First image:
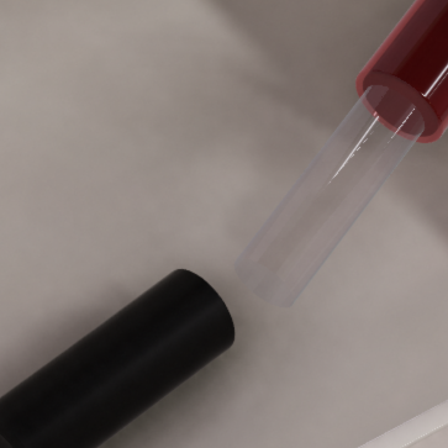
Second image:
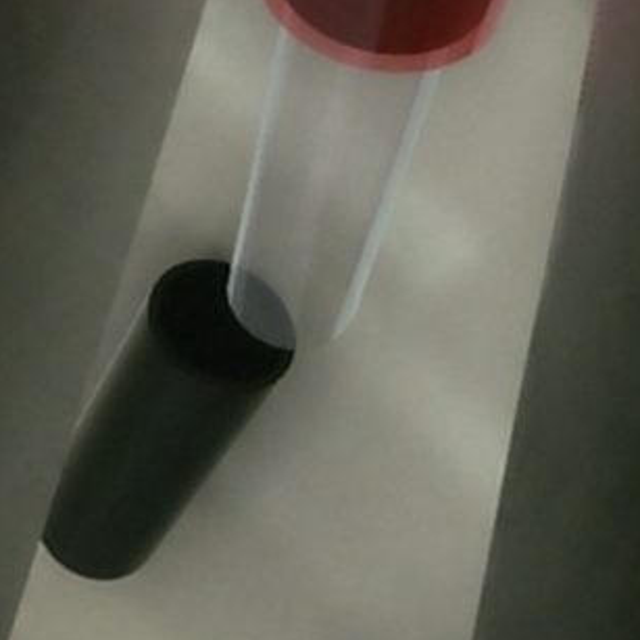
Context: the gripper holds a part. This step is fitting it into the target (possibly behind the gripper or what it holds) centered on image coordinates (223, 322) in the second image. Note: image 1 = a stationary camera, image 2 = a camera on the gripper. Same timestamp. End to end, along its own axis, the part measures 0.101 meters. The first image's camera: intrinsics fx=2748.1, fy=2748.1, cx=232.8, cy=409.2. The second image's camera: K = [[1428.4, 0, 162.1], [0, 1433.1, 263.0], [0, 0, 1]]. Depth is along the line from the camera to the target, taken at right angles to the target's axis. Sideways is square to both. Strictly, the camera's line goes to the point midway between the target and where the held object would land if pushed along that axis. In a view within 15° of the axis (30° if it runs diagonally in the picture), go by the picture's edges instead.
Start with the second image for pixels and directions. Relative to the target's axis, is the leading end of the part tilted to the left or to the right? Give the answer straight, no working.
right
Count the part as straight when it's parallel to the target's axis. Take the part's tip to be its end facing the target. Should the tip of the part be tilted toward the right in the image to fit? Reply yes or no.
no
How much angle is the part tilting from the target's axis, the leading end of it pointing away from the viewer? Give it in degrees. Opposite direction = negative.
+12.0
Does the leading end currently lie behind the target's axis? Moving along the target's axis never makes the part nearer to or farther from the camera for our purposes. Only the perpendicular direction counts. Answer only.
no
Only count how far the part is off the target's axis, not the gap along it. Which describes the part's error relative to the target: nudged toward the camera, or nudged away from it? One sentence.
It's nudged toward the camera.
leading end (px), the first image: (263, 283)
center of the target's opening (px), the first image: (201, 309)
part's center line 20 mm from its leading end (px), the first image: (342, 180)
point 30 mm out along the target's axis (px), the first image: (349, 199)
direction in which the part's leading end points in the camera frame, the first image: [-0.56, 0.75, -0.35]
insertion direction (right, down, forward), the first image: [-0.70, 0.54, -0.46]
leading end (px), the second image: (291, 293)
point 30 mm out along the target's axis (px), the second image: (379, 79)
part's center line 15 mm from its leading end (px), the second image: (323, 181)
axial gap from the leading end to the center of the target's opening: 8.9 mm
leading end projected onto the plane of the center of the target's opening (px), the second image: (250, 353)
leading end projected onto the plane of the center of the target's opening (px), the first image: (218, 316)
